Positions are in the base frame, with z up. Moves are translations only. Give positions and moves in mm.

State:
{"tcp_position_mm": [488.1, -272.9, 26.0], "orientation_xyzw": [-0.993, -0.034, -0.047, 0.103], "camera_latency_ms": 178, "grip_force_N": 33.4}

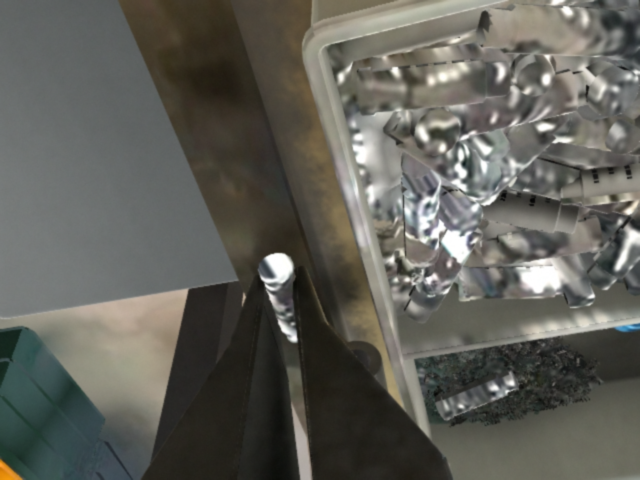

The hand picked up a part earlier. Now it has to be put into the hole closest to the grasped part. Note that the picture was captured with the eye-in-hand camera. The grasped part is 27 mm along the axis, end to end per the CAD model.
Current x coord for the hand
488.1

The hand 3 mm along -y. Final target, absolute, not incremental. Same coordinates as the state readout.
[488.1, -275.9, 26.0]
